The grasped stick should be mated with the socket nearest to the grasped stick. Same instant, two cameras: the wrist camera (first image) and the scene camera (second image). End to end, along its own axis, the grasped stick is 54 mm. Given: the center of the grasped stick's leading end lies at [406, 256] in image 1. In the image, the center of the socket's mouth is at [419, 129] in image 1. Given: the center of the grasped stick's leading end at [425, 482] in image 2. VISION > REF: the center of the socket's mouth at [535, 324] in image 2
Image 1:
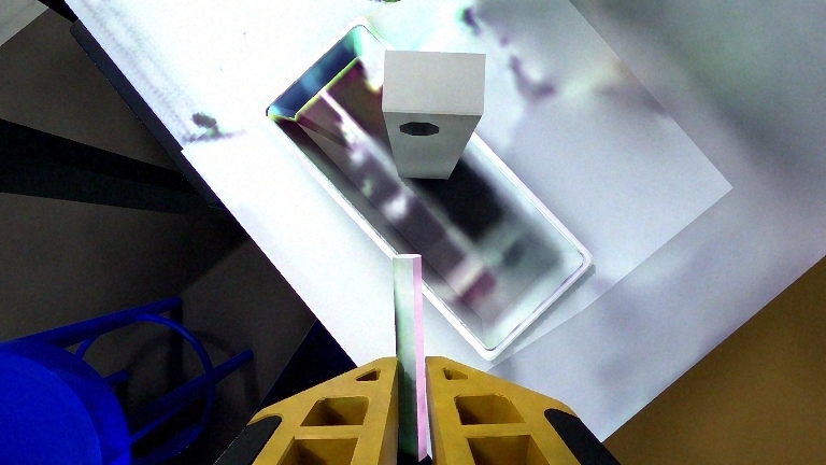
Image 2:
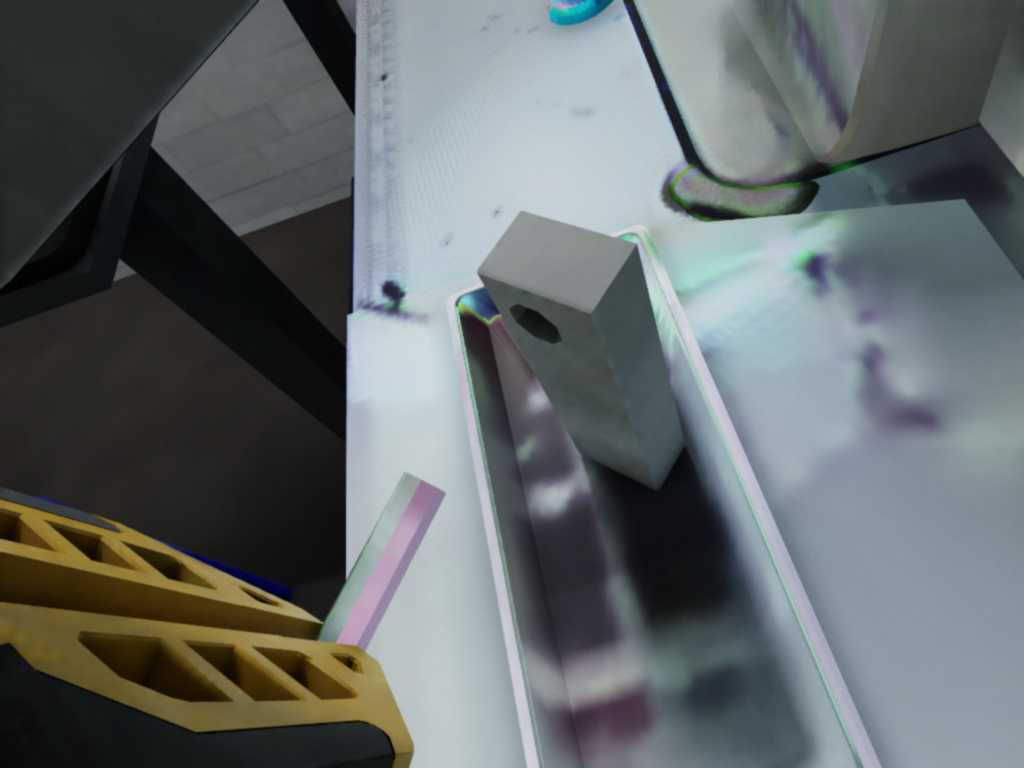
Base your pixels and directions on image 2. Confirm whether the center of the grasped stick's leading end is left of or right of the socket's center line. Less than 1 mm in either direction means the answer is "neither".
neither

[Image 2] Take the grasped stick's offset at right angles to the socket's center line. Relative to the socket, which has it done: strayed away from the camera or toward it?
away

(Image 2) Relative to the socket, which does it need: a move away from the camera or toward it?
toward

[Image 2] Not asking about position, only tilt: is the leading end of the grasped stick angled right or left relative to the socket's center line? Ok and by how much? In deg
7 degrees left

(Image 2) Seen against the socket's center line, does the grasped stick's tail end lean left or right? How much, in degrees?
7 degrees right

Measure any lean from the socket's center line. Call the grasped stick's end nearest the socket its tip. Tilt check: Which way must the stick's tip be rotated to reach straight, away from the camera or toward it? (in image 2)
The tip must be rotated 3° away from the camera.

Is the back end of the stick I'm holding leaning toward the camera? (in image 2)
No.
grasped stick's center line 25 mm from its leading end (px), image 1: [409, 348]
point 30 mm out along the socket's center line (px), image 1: [414, 245]
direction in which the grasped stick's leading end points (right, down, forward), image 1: [-0.03, -1.00, -0.08]
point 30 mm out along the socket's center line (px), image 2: [438, 467]
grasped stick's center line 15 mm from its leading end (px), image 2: [381, 566]
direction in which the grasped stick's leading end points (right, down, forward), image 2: [0.44, -0.87, 0.22]
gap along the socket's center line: 33 mm
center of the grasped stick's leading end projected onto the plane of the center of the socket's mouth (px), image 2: [530, 328]
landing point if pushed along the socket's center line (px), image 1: [412, 132]
